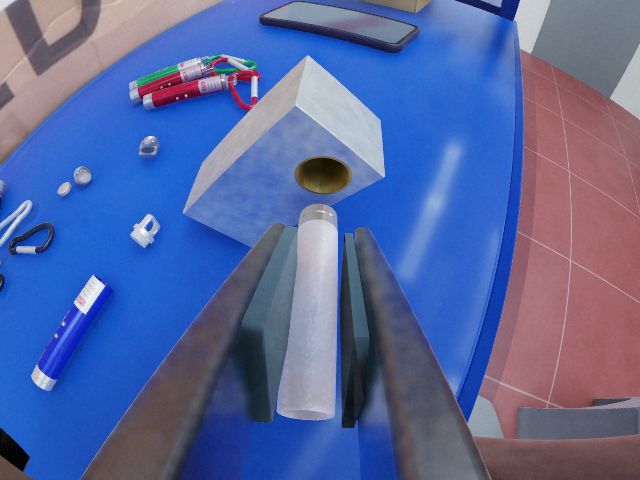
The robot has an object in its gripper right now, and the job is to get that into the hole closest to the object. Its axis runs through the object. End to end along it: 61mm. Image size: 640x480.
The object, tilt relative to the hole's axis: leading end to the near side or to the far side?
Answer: Far side
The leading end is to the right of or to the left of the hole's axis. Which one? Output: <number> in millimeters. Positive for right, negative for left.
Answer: -0.2
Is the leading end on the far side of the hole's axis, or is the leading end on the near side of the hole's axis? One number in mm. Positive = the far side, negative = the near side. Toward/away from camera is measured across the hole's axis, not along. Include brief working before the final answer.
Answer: Leading end at (318, 214), hole at (323, 176)
Gap along the axis ≈ 7.5 mm
Pushed straight in, it lands at (320, 196)
Its miss has a component of 20.5 px to the far side
Scale that way ≈ 2.0 px/mm
Offset = 20.5 / 2.0 = 10.2 mm
Answer: +10.2
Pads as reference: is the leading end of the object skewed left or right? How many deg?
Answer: Right, 1 degree
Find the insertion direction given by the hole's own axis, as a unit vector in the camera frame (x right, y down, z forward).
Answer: [0.08, -0.86, 0.51]
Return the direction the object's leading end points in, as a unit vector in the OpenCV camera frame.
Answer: [0.07, -0.73, 0.68]
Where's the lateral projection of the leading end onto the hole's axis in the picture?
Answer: (321, 195)
